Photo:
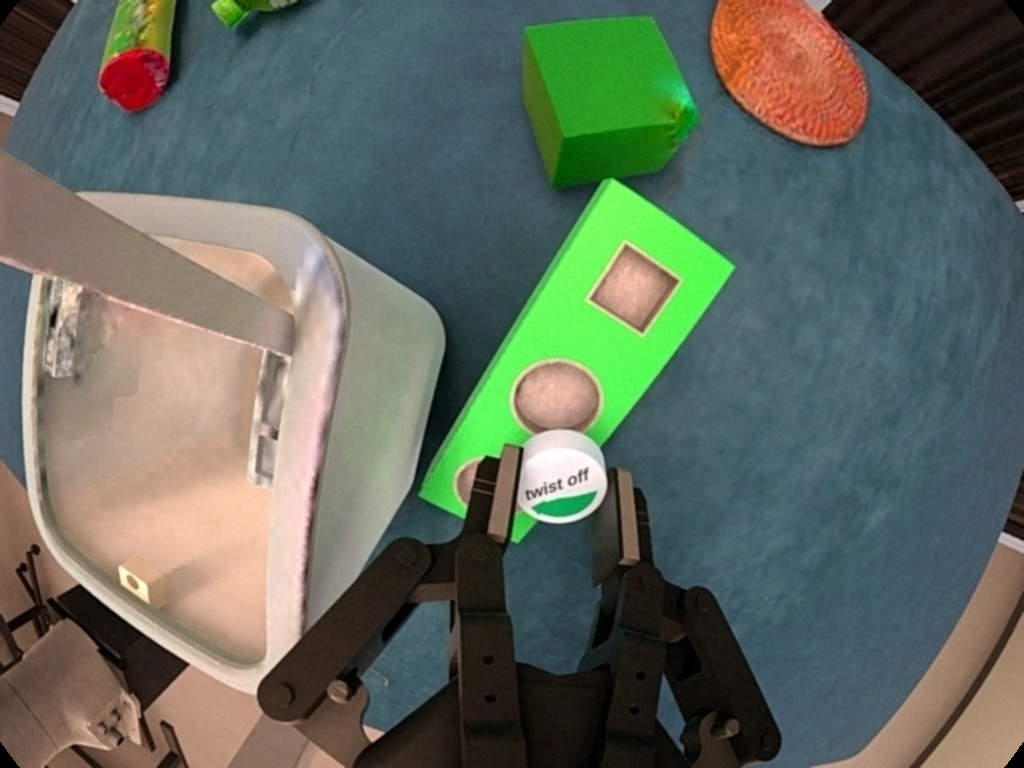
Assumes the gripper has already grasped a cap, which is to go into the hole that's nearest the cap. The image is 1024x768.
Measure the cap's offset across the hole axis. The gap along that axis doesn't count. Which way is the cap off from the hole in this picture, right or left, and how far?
Right, 0.8 mm
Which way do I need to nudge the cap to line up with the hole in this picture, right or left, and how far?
Left, 0.8 mm
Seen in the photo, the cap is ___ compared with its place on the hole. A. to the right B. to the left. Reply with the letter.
A
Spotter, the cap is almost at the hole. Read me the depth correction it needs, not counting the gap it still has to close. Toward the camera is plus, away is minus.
+13.1 mm
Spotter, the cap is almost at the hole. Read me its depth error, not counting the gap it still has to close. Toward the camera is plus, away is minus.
-13.1 mm
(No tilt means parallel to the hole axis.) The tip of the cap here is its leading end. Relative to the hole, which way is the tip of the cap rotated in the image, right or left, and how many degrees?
Left, 3 degrees
